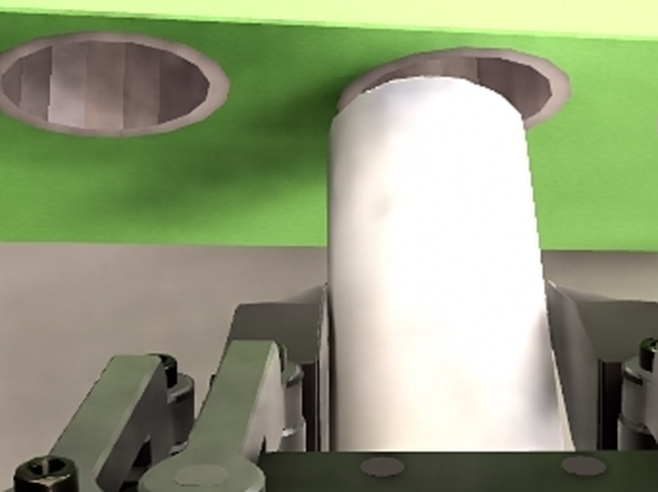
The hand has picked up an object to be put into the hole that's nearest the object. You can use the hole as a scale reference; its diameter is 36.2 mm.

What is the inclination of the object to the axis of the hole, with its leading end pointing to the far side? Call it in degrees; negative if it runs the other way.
11

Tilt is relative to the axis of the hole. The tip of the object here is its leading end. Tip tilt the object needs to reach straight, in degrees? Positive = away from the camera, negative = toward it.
-11°

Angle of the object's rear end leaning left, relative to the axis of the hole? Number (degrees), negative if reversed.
1

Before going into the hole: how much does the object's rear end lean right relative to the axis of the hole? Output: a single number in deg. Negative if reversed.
-1

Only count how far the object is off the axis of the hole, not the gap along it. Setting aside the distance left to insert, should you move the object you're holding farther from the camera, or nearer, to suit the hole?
Farther

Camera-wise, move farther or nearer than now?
Farther

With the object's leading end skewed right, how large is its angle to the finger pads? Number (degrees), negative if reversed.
-1

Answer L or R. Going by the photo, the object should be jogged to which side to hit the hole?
R
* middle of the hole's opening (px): (454, 100)
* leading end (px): (424, 128)
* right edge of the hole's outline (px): (552, 91)
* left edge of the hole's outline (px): (356, 108)
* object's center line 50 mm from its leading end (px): (442, 388)
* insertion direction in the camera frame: [-0.05, -0.87, 0.49]
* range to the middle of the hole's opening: 25.6 cm
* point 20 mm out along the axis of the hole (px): (464, 201)
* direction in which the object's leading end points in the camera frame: [-0.02, -0.76, 0.65]
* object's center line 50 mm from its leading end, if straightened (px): (449, 408)
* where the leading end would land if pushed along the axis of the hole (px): (421, 91)
